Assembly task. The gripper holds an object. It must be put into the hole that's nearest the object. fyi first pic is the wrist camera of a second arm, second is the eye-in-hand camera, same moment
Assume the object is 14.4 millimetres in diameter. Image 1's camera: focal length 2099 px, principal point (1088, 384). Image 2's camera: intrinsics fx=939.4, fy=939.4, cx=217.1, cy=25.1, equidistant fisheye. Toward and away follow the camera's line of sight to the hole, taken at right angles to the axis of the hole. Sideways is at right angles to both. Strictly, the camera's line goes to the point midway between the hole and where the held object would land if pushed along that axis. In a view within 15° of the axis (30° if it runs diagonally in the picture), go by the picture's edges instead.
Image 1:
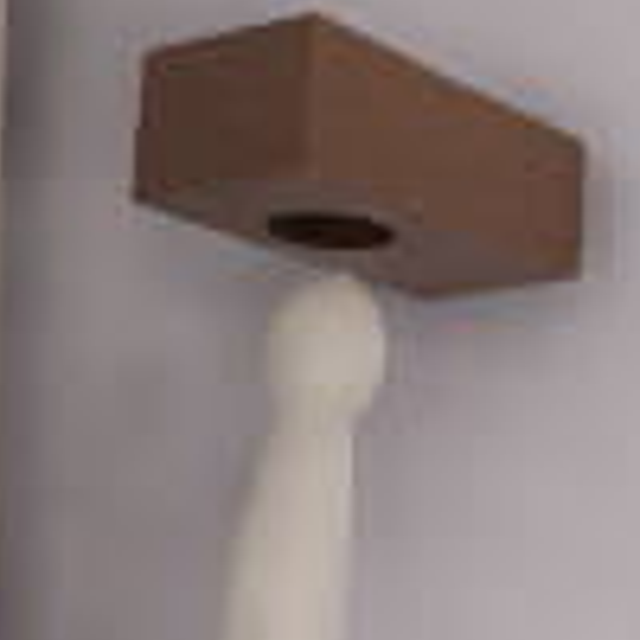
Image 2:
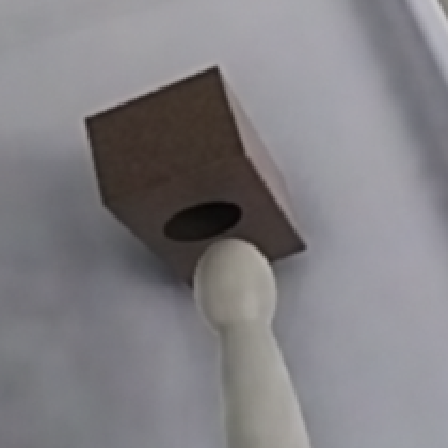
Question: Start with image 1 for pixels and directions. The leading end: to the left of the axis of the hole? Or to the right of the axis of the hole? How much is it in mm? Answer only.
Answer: 1 mm right
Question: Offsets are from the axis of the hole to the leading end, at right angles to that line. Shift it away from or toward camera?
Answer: Away
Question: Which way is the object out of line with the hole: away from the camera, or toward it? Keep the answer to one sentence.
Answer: It is out of line toward the camera.
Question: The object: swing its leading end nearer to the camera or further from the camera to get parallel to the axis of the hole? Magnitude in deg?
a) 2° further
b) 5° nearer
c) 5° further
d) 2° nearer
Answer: a
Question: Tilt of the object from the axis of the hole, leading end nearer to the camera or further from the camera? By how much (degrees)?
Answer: 2° nearer
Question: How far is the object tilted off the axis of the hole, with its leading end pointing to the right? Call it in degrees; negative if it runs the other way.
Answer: 4
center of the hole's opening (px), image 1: (330, 231)
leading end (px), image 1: (333, 274)
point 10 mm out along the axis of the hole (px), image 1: (324, 309)
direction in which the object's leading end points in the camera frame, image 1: [0.07, -0.97, 0.22]
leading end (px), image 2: (225, 241)
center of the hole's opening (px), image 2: (203, 222)
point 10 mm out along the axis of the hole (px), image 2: (216, 268)
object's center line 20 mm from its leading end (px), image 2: (246, 342)
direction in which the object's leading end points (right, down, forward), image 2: [-0.17, -0.76, 0.62]
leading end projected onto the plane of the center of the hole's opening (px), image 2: (216, 211)
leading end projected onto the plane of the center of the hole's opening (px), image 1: (337, 222)
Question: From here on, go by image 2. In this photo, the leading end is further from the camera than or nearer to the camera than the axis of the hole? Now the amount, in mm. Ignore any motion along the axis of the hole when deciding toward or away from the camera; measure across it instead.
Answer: 3 mm nearer
